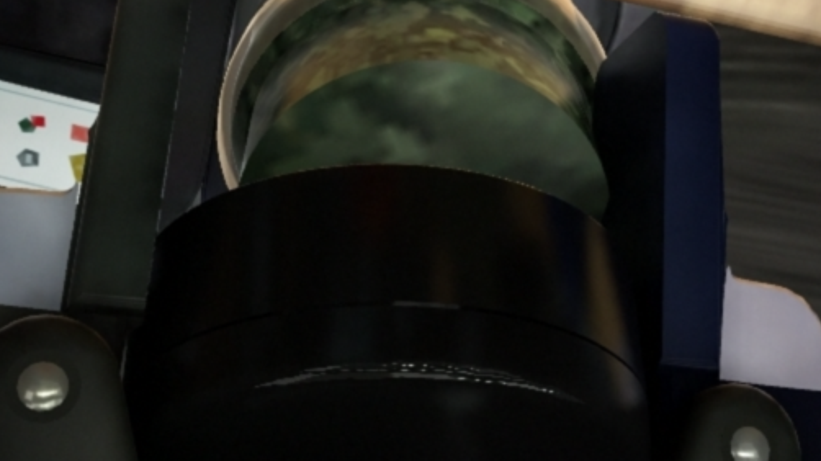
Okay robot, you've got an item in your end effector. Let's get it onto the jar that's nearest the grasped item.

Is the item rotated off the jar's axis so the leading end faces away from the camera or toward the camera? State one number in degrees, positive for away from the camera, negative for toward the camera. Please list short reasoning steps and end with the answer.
If it were straight, the item would be seen about 37° from end-on
It's seen about 62° from end-on
Its back end leans 62 - 37 = 25° away from the camera, so its leading end points toward the camera
Final answer: -25
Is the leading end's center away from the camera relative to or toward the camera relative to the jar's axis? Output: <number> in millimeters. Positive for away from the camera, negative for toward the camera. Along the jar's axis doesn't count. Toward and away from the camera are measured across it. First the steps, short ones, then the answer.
Leading end at (386, 299), jar at (423, 229)
Gap along the axis ≈ 11.7 mm
Pushed straight on, it lands at (386, 234)
Its miss has a component of 4.6 px away from the camera
Scale that way ≈ 7.54 px/mm
Offset = 4.6 / 7.54 = 0.6 mm
Final answer: 0.6
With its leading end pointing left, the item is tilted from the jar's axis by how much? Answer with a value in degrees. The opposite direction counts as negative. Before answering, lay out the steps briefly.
Leading end at (386, 299)
10 mm back along its center line: (386, 390)
If it were straight, that would be at (386, 363)
The difference has a component of 1.3 px left
At about 10.42 px/mm, that's 1.3 / 10.42 = 0.1 mm
Its back end leans asin(0.1 / 10) = 1° that way, so its leading end points right
Final answer: -1
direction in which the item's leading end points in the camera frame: [-0.03, -0.83, 0.56]
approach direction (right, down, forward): [-0.05, -0.52, 0.85]
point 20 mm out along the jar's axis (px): (429, 346)
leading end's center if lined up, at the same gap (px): (426, 293)
